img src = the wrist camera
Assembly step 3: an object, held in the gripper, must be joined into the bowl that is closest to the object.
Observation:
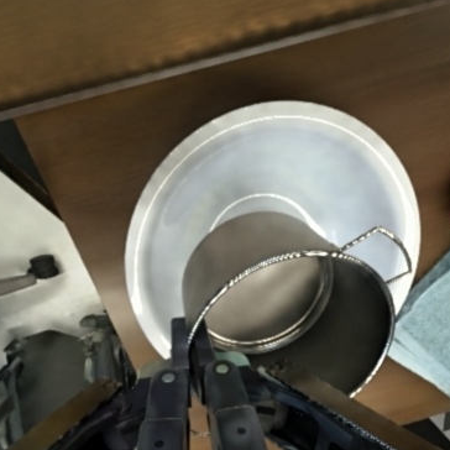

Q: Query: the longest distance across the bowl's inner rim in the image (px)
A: 283 px

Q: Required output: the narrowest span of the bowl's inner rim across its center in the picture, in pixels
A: 254 px

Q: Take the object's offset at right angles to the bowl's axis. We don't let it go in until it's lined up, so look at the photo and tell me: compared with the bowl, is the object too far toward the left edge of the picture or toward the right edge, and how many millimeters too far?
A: Toward the left edge, 24.1 mm

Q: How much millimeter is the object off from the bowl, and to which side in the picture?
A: 24.1 mm to the left

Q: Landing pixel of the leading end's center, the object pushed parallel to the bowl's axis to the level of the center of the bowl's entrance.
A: (246, 267)

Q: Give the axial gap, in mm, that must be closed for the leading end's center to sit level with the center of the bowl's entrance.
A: 37.2 mm

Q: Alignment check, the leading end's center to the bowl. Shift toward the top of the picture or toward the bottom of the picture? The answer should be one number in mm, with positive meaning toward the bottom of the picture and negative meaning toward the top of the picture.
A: 8.9

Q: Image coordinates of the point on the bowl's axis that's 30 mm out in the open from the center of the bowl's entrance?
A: (292, 294)

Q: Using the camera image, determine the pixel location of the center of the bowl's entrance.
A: (280, 277)

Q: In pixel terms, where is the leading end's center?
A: (257, 287)

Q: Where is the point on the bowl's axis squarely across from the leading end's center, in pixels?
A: (295, 298)

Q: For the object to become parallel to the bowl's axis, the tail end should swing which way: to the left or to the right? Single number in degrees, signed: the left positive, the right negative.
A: 2.8

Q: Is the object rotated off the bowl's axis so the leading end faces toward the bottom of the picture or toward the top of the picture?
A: Up
